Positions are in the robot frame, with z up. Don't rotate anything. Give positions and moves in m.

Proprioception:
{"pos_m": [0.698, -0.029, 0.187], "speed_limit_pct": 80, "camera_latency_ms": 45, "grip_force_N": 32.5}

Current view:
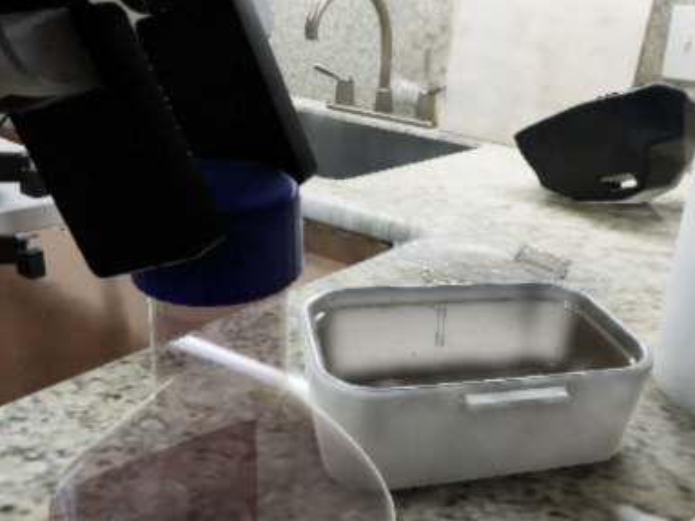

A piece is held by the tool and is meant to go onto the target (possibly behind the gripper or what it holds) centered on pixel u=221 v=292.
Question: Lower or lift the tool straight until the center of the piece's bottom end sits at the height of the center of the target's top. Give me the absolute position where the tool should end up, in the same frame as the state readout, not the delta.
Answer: [0.698, -0.029, 0.181]
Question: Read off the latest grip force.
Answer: 32.5 N
